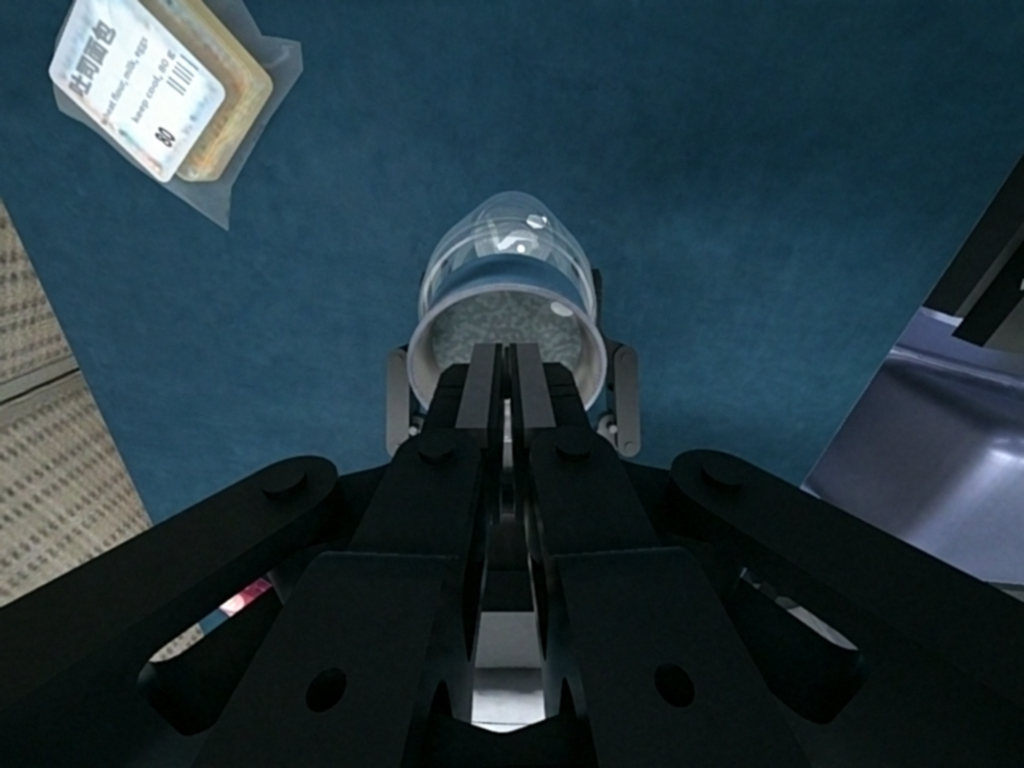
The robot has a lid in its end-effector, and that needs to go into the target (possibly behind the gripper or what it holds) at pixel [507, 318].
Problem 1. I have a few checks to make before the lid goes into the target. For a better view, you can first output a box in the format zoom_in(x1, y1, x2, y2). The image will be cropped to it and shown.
zoom_in(290, 180, 640, 530)
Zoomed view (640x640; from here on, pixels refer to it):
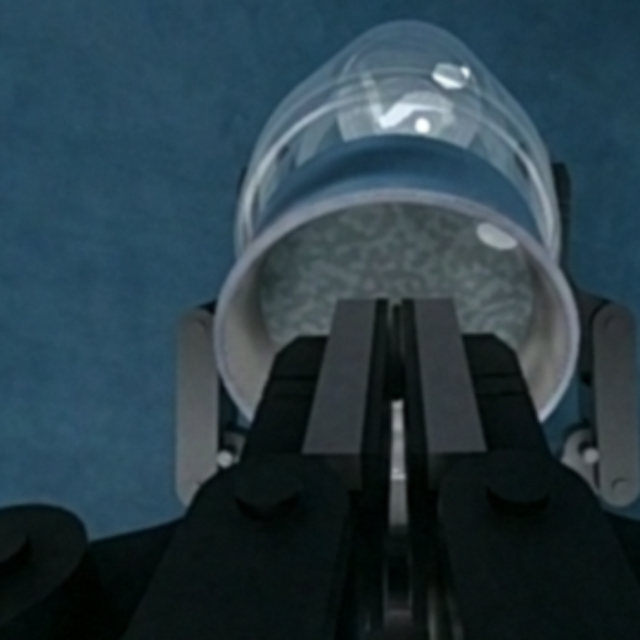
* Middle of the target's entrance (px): (397, 254)
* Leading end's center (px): (397, 275)
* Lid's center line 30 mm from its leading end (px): (396, 398)
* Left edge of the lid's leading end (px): (251, 268)
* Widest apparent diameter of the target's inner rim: 289 px
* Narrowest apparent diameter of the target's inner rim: 272 px
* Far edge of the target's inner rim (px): (389, 379)
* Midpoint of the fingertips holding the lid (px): (397, 386)
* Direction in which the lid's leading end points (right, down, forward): [-0.01, -0.65, 0.76]
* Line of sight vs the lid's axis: 32.3°
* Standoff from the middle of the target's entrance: 18.3 mm
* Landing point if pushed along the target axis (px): (399, 239)
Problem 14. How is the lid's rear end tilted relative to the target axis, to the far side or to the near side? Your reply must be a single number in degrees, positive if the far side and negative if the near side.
11.1
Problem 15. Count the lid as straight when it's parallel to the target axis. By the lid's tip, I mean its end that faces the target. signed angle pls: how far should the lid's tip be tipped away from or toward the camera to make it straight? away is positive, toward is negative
+11.1°
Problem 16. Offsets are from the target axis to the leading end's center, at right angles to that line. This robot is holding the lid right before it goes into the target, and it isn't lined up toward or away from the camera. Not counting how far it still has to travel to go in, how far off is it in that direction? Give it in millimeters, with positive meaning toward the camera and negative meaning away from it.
+2.9 mm
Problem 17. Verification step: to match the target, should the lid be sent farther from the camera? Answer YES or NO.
YES
